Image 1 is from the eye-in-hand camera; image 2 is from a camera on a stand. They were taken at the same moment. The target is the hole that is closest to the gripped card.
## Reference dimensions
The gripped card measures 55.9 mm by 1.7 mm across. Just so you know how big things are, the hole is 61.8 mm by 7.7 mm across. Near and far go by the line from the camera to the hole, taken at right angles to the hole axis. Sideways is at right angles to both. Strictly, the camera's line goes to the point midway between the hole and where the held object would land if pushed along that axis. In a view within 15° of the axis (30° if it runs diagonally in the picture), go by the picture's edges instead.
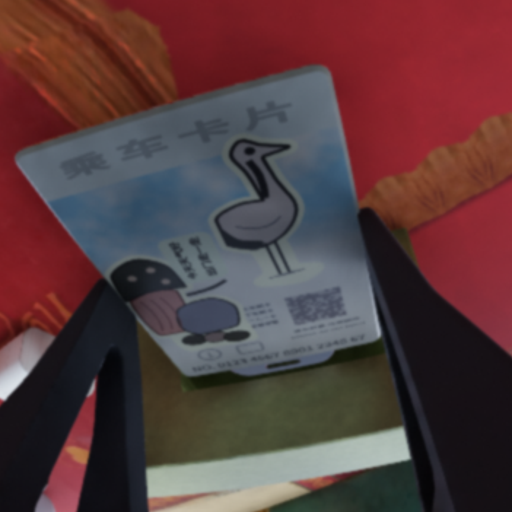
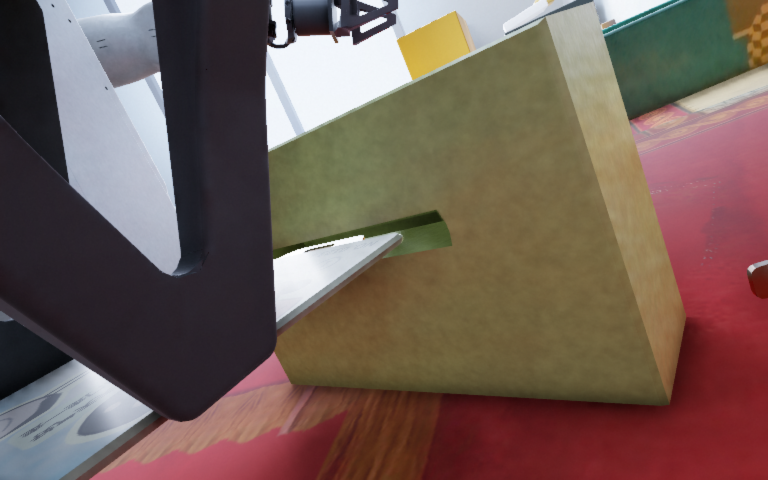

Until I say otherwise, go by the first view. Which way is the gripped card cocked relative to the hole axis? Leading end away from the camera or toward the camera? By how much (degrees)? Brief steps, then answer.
Leading end at (285, 368)
50 mm back along its center line: (237, 270)
If it were straight, that would be at (238, 263)
The difference has a component of 5.2 px toward the camera
At about 3.51 px/mm, that's 5.2 / 3.51 = 1.5 mm
Its rear end leans asin(1.5 / 50) = 2° that way, so its leading end points away from the camera
Final answer: Away, 2 deg

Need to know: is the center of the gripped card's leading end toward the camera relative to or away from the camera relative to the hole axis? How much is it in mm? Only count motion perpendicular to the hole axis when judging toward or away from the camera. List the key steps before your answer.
The first view: leading end at (285, 368), hole at (281, 363)
The second view: leading end at (328, 243), hole at (336, 250)
Let g be the gap along the axis, d the offset away from the first view's camera, and s the offset to the right in the first view
s ≈ 0.4 mm
In the first view it looks -1.9 mm out along the axis: 0.5 g + 0.86 d = -1.9
In the second view it looks 0.5 mm out along the axis: 0.76 g + 0.65 s = 0.5
Solving: g = 0.3 mm, d = -2.4 mm
Final answer: Toward, 2.4 mm

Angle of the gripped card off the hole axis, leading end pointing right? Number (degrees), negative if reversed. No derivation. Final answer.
1

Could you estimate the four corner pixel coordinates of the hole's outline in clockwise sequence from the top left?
(180, 369), (385, 329), (390, 352), (180, 392)

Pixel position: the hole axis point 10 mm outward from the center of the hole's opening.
(274, 346)

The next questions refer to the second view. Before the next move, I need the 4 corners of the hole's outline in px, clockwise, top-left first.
(253, 254), (440, 208), (454, 245), (266, 279)

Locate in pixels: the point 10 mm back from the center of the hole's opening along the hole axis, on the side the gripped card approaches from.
(307, 271)

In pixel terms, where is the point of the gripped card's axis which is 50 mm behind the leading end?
(122, 373)

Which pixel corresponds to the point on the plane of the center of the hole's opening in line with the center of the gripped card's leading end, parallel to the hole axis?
(329, 243)

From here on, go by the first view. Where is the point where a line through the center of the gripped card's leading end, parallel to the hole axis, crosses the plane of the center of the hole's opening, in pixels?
(286, 368)

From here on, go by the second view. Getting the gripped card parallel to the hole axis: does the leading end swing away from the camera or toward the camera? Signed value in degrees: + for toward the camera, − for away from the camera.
1

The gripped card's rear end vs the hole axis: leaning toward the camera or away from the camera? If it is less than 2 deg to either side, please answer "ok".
ok
